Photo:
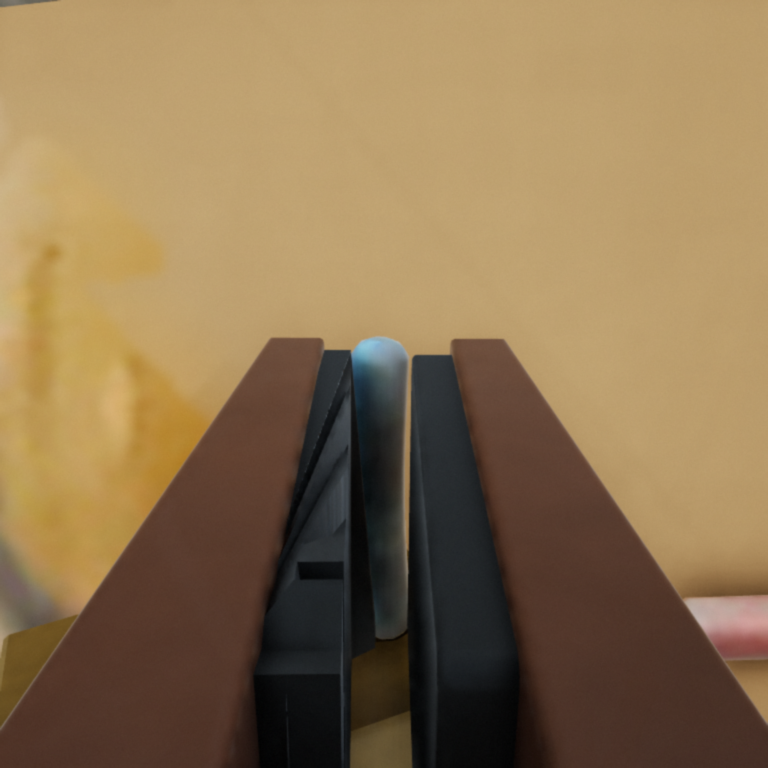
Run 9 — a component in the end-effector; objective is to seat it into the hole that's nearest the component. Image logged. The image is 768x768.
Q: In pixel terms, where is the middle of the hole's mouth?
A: (387, 621)
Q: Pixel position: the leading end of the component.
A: (386, 629)
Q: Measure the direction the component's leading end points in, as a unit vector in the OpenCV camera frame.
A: [0.02, 0.90, 0.44]
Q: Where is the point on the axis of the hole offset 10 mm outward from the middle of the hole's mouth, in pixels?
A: (373, 539)
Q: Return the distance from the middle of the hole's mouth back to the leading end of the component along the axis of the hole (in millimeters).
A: 1.5 mm
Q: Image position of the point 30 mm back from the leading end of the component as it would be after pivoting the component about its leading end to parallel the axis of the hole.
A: (340, 342)
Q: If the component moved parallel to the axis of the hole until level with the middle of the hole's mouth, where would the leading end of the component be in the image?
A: (388, 641)
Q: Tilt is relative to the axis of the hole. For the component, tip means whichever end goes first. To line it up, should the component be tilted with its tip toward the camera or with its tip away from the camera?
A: Tilt it 2° with its tip toward the camera.
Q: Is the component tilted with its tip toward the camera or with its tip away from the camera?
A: It's tilted 2° with its tip away from the camera.
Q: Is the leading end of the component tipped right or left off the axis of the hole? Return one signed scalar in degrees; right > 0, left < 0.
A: -6
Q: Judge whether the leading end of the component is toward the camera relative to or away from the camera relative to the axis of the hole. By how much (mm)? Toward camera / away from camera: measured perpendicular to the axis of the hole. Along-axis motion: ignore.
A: Toward, 2.9 mm
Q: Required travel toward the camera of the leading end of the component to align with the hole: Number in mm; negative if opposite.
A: -2.9
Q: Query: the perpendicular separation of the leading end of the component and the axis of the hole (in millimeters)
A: 2.9 mm
